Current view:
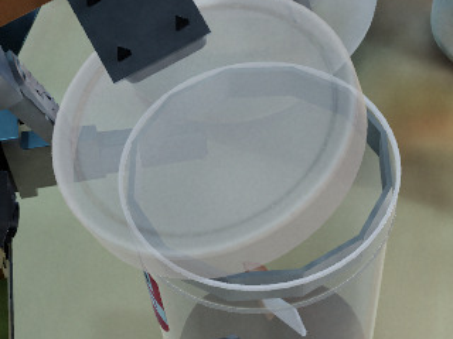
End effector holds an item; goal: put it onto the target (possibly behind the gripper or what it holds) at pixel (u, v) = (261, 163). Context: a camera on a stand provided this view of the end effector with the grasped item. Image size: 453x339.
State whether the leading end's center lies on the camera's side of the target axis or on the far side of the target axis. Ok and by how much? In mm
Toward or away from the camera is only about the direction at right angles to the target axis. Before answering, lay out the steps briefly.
Leading end at (219, 138), target at (261, 163)
Gap along the axis ≈ 17.6 mm
Pushed straight on, it lands at (223, 169)
Its miss has a component of 2.5 px towards the camera
Scale that way ≈ 2.4 px/mm
Offset = 2.5 / 2.4 = 1.0 mm
Final answer: Camera's side, 1.0 mm
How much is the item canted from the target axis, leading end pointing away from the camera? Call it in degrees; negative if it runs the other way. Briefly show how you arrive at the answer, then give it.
Leading end at (219, 138)
10 mm back along its center line: (210, 123)
If it were straight, that would be at (217, 119)
The difference has a component of 2.2 px towards the camera
At about 2.47 px/mm, that's 2.2 / 2.47 = 0.9 mm
Its upper end leans asin(0.9 / 10) = 5° that way, so its leading end points away from the camera
Final answer: 5
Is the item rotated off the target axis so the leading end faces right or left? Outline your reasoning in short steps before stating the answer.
Leading end at (219, 138)
10 mm back along its center line: (210, 123)
If it were straight, that would be at (217, 119)
The difference has a component of 7.5 px left
At about 3.23 px/mm, that's 7.5 / 3.23 = 2.3 mm
Its upper end leans asin(2.3 / 10) = 13° that way, so its leading end points right
Final answer: Right
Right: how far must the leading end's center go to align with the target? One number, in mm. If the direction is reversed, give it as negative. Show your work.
Leading end at (219, 138), target at (261, 163)
Gap along the axis ≈ 17.6 mm
Pushed straight on, it lands at (223, 169)
Its miss has a component of 39.1 px left
Scale that way ≈ 3.01 px/mm
Offset = 39.1 / 3.01 = 13.0 mm
Final answer: 13.0
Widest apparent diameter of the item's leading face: 306 px
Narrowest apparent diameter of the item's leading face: 246 px
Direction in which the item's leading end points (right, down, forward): [0.11, 0.54, 0.84]
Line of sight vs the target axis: 36°
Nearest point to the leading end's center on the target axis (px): (259, 132)
